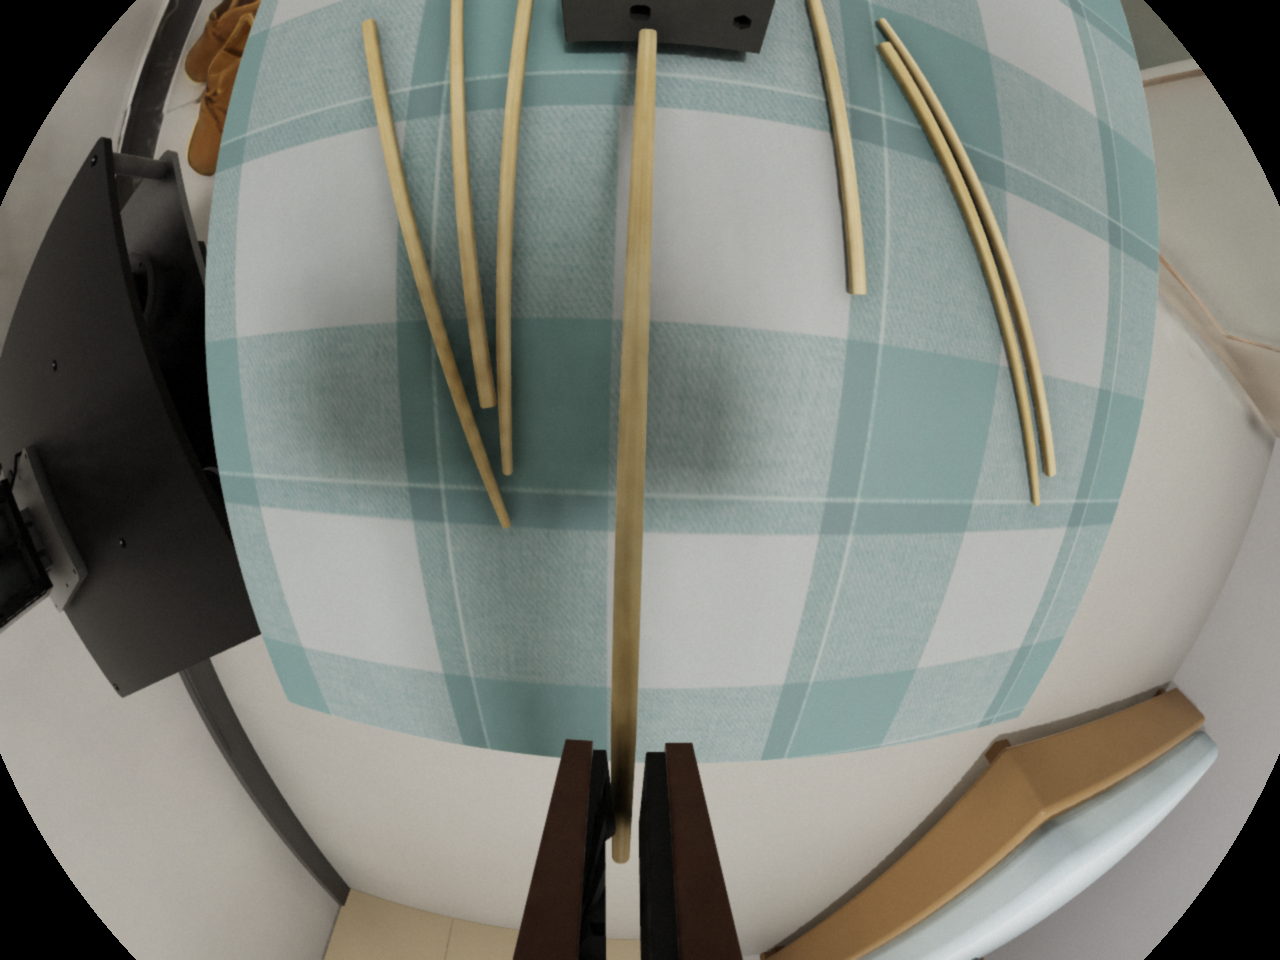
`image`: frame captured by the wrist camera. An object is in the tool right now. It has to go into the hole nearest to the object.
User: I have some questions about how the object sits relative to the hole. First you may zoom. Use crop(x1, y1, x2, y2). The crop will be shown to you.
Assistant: crop(600, 0, 710, 110)
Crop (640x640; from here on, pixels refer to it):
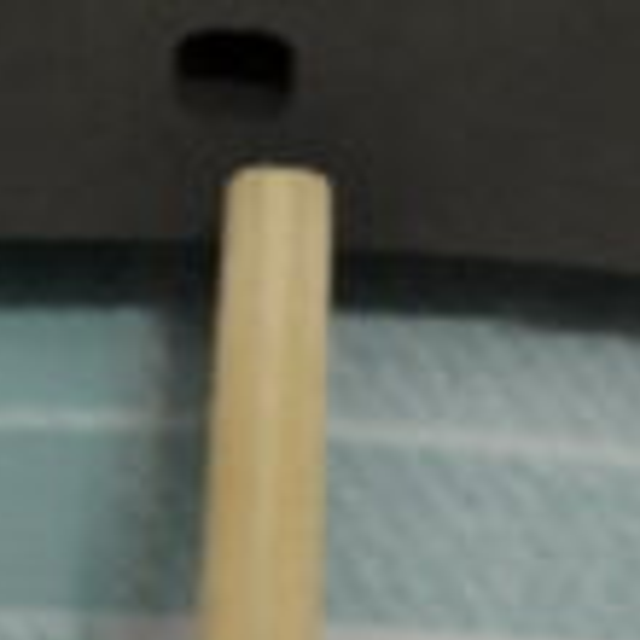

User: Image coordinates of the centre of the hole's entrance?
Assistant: (234,75)

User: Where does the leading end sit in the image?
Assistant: (277,202)

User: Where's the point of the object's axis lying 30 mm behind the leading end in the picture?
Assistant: (263,514)

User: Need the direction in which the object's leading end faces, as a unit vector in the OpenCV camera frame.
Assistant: [0.03, -0.99, 0.11]

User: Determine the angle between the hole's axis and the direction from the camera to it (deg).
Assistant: 30°

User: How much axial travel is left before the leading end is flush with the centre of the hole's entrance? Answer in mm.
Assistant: 5.3 mm

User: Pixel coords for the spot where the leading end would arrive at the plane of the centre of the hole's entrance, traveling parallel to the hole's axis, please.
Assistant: (280,153)

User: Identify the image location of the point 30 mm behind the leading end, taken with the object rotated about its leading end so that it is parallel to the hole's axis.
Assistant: (263,535)

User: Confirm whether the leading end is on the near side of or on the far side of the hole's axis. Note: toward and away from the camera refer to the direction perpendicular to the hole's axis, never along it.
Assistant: far side

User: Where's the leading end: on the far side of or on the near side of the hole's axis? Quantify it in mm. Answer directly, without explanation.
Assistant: far side, 5.2 mm

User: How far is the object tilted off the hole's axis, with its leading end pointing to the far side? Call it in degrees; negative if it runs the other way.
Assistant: 3

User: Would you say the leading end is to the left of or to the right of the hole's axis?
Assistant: right

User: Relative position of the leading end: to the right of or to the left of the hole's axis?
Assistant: right
